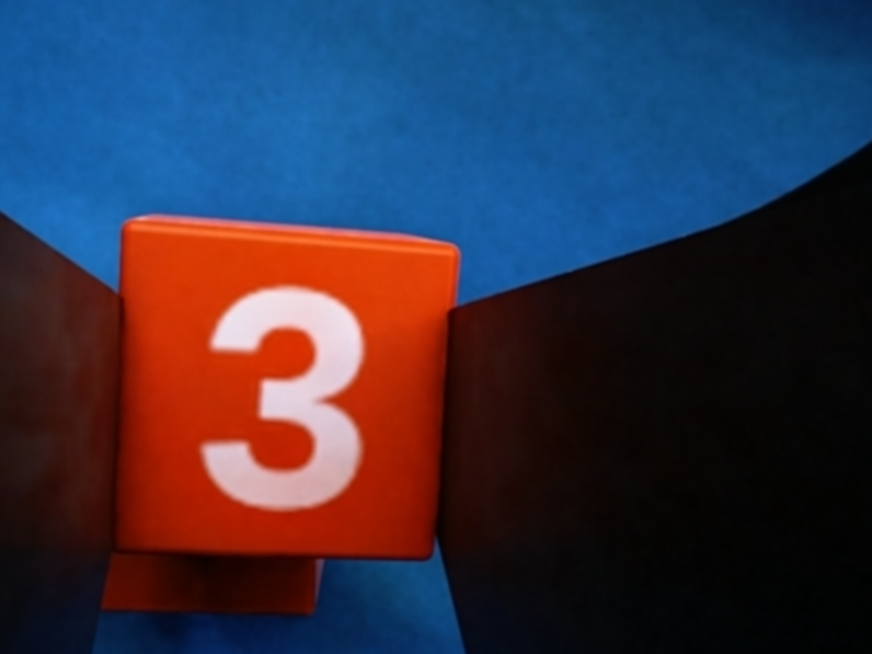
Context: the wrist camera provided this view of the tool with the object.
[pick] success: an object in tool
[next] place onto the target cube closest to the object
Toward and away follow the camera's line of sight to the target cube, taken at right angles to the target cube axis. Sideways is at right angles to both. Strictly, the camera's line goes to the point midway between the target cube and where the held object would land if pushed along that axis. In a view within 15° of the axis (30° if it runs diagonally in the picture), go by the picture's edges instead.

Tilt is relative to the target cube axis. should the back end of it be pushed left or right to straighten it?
left
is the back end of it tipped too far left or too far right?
right
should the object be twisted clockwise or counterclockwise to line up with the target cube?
counterclockwise
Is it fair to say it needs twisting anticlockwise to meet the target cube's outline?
Yes
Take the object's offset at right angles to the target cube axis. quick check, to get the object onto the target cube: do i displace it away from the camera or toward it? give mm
away from the camera, 22 mm
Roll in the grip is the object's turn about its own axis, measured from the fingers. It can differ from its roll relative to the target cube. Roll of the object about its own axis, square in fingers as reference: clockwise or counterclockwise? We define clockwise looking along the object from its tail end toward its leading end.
clockwise
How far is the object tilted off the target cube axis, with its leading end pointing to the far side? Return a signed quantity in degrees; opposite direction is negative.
7
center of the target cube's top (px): [194, 503]
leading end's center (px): [271, 354]
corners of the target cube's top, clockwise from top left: [67, 381], [318, 387], [315, 619], [76, 614]
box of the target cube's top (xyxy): [67, 381, 318, 619]
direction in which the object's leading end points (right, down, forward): [-0.17, -0.16, 0.97]
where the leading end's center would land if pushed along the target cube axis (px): [276, 346]
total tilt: 9°
